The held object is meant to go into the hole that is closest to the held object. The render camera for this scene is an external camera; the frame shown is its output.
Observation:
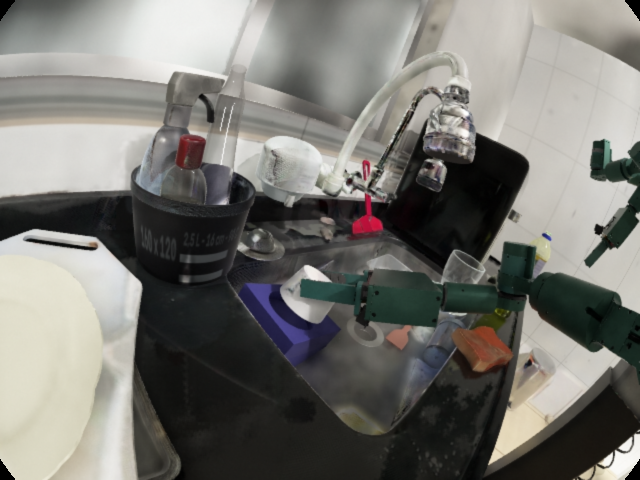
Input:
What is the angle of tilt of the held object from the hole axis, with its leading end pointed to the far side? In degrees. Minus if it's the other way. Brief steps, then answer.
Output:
If it were straight, the held object would be seen about 66° from end-on
It's seen about 68° from end-on
Its tail end leans 68 - 66 = 2° to the far side, so its leading end points to the near side
Answer: -2
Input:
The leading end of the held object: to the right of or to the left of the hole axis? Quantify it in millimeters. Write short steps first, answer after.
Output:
Leading end at [301, 304], hole at [292, 309]
Gap along the axis ≈ 16.2 mm
Pushed straight in, it lands at [295, 311]
Its miss has a component of 3.4 px right
Scale that way ≈ 0.65 px/mm
Offset = 3.4 / 0.65 = 5.2 mm
Answer: 5.2 mm right
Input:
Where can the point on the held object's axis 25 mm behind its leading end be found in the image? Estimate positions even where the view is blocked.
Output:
[311, 292]
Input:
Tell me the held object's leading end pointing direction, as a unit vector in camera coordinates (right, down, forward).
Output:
[-0.63, 0.76, 0.16]
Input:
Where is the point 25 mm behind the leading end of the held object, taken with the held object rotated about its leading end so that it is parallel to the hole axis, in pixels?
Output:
[310, 292]
